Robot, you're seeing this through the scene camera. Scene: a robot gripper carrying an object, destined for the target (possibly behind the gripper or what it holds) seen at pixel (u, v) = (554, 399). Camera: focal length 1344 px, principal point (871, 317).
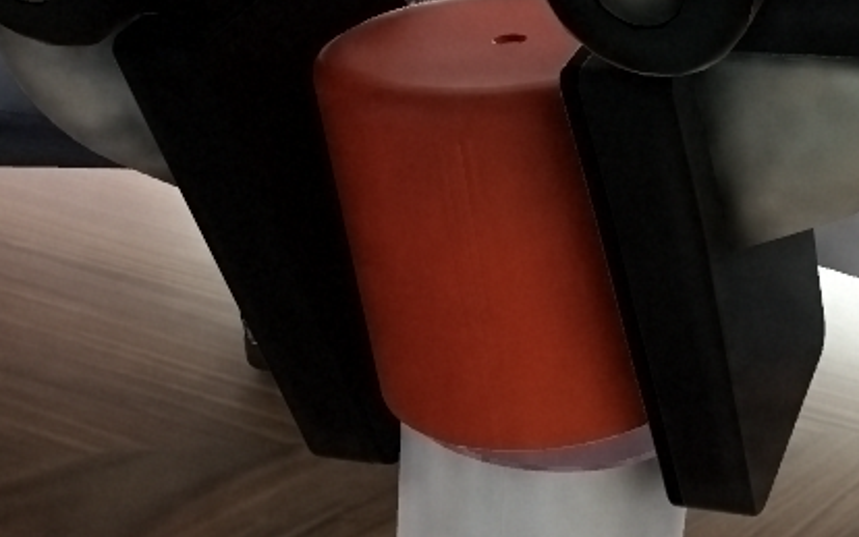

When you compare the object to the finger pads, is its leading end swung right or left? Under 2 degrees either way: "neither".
neither
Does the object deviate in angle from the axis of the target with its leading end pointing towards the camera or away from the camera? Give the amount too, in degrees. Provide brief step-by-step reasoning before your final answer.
If it were straight, the object would be seen about 65° from end-on
It's seen about 60° from end-on
Its rear end leans 65 - 60 = 5° towards the camera, so its leading end points away from the camera
So: 5 degrees away
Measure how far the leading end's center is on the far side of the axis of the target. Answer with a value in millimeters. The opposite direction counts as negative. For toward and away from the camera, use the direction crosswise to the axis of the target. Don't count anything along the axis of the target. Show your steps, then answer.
Leading end at (558, 356), target at (554, 399)
Gap along the axis ≈ 3.9 mm
Pushed straight on, it lands at (554, 401)
Its miss has a component of 2.0 px towards the camera
Scale that way ≈ 5.7 px/mm
Offset = 2.0 / 5.7 = 0.4 mm
So: -0.4
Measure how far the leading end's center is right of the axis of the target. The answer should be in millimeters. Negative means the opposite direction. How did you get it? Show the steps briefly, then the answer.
Leading end at (558, 356), target at (554, 399)
Gap along the axis ≈ 3.9 mm
Pushed straight on, it lands at (554, 401)
Its miss has a component of 0.9 px right
Scale that way ≈ 12.81 px/mm
Offset = 0.9 / 12.81 = 0.1 mm
So: 0.1
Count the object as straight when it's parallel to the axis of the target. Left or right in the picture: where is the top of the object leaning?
Left
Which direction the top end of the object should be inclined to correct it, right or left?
It should be inclined to the right.
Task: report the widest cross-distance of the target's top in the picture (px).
295
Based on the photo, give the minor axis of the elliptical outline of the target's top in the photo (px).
131
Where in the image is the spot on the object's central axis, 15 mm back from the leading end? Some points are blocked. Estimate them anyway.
(531, 181)
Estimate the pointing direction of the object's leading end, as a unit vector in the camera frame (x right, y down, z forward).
[0.02, 0.87, 0.49]
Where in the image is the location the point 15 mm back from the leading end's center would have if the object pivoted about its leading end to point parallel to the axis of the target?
(571, 175)
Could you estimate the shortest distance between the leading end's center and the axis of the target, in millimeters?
0.4
